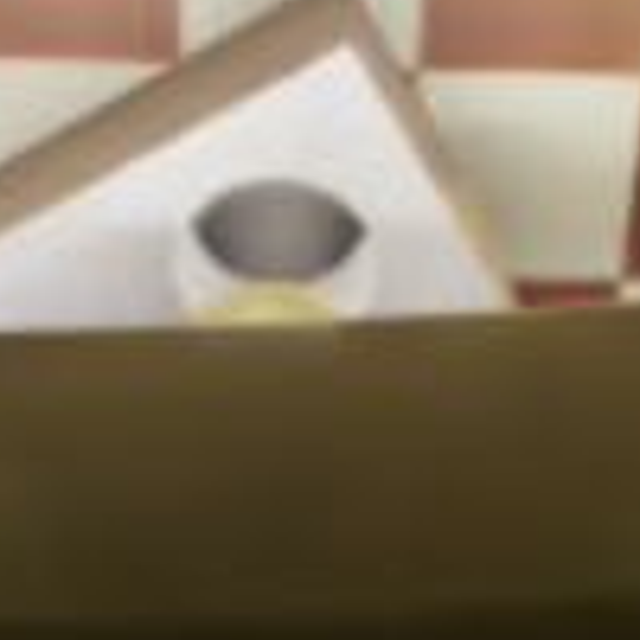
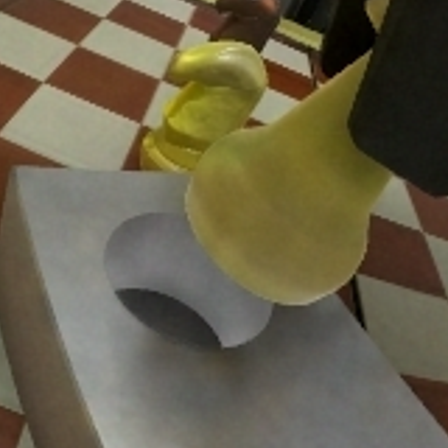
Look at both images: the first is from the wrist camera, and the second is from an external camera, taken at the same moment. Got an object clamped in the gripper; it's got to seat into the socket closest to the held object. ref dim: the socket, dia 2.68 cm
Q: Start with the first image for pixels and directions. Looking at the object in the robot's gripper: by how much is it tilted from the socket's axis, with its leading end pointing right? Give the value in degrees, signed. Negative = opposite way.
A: -1
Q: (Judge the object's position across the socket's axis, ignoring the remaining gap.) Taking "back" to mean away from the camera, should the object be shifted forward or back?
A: forward
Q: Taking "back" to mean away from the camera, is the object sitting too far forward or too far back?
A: too far back
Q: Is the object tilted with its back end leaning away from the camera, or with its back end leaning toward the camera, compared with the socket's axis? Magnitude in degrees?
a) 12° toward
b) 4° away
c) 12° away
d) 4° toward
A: c
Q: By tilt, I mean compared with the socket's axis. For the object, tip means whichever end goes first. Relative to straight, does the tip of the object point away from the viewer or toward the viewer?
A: toward
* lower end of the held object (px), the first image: [272, 354]
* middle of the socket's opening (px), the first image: [276, 270]
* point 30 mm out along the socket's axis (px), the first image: [270, 394]
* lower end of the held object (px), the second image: [259, 235]
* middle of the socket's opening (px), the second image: [191, 274]
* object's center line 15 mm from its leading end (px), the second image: [327, 161]
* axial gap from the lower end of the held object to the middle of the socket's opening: 11.5 mm
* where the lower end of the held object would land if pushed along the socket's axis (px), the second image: [228, 287]
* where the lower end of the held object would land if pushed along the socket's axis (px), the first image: [274, 309]
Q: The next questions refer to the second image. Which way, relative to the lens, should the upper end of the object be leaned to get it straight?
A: Toward the lens
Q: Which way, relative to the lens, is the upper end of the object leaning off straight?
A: Away from the lens
